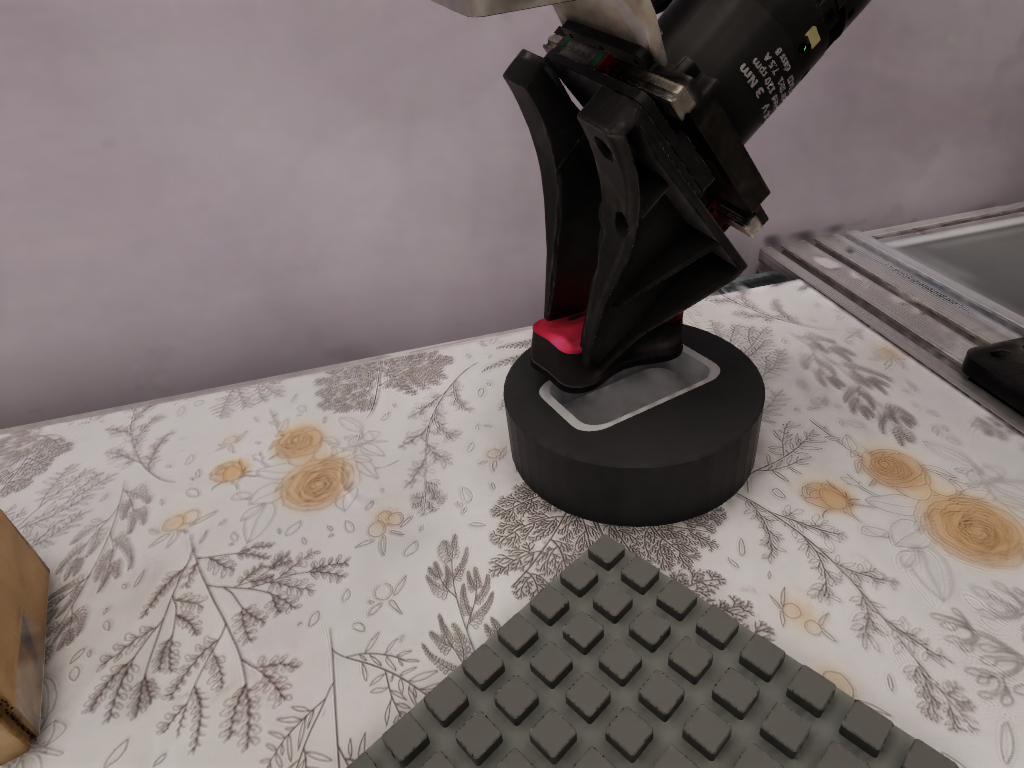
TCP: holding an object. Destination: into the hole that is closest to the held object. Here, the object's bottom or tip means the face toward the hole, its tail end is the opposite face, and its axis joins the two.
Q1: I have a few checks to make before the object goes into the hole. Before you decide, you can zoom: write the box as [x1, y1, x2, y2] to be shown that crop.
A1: [480, 210, 820, 550]
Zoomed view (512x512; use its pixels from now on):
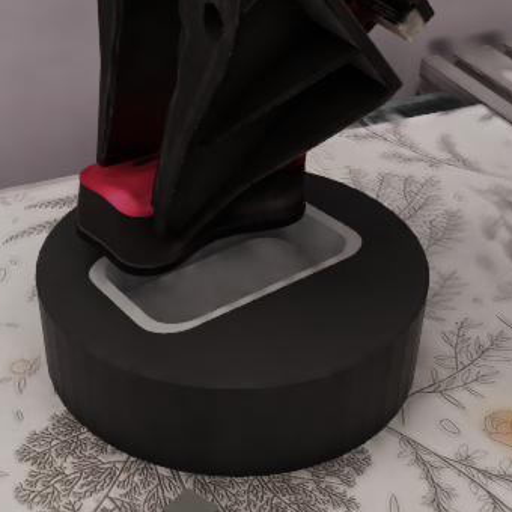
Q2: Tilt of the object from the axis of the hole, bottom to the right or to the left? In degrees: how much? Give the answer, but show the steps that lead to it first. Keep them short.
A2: Bottom at [190, 221]
10 mm back along its center line: [192, 195]
If it were straight, that would be at [190, 195]
The difference has a component of 2.6 px to the right
At about 3.05 px/mm, that's 2.6 / 3.05 = 0.9 mm
Its tail end leans asin(0.9 / 10) = 5° that way, so its bottom points to the left
Answer: left, 5 degrees
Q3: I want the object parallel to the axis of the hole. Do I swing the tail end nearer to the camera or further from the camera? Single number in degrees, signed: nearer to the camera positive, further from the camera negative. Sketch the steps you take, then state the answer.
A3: If it were straight, the object would be seen about 57° from end-on
It's seen about 59° from end-on
Its tail end leans 59 - 57 = 2° further from the camera, so its bottom points nearer to the camera
Answer: +2
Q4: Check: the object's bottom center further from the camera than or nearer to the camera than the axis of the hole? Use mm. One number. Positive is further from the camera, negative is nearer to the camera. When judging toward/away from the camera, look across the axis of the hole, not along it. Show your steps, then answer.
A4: Bottom at [190, 221], hole at [224, 255]
Gap along the axis ≈ 8.6 mm
Pushed straight in, it lands at [191, 242]
Its miss has a component of 14.0 px further from the camera
Scale that way ≈ 1.68 px/mm
Offset = 14.0 / 1.68 = 8.3 mm
Answer: +8.3
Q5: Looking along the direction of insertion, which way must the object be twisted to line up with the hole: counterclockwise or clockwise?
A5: clockwise
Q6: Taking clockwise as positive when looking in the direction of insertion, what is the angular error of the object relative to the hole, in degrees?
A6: -3°
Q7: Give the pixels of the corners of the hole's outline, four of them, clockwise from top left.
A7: [92, 266], [272, 191], [359, 245], [166, 333]
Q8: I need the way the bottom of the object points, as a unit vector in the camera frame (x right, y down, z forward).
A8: [0.01, 0.83, 0.56]
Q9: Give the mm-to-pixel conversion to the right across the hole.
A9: 3.0
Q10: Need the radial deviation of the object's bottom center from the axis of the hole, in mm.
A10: 14.0 mm
